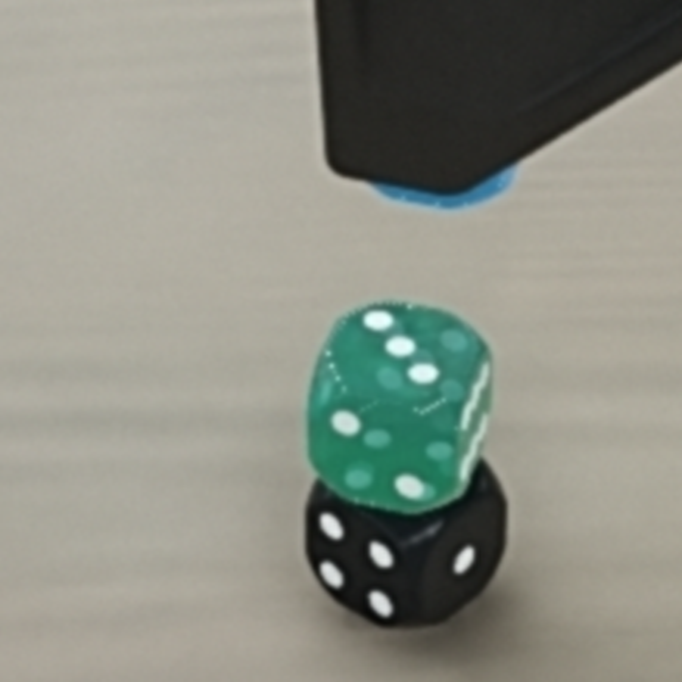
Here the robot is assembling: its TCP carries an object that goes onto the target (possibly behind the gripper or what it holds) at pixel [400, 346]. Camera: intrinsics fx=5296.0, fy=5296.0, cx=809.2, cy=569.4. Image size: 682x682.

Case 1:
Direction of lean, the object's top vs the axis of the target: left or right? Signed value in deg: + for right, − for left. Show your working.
Lower end at (440,162)
10 mm back along its center line: (440,69)
If it were straight, that would be at (441,69)
The difference has a component of 1.5 px left
At about 11.77 px/mm, that's 1.5 / 11.77 = 0.1 mm
Its top leans asin(0.1 / 10) = 1° that way, so its lower end points right
Final answer: -1
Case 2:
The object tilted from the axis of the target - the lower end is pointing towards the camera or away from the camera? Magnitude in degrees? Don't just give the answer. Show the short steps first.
Lower end at (440,162)
10 mm back along its center line: (440,69)
If it were straight, that would be at (441,69)
The difference has a component of 0.3 px away from the camera
At about 7.06 px/mm, that's 0.3 / 7.06 = 0.0 mm
Its top leans asin(0.0 / 10) = 0° that way
Final answer: 0°
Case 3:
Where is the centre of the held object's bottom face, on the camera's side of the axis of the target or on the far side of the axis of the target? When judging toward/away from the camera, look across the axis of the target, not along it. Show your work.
Lower end at (440,162), target at (400,346)
Gap along the axis ≈ 21.3 mm
Pushed straight on, it lands at (437,352)
Its miss has a component of 5.3 px towards the camera
Scale that way ≈ 7.18 px/mm
Offset = 5.3 / 7.18 = 0.7 mm
Final answer: camera's side
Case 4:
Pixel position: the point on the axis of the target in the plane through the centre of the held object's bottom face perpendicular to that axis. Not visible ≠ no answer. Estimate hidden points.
(402,157)
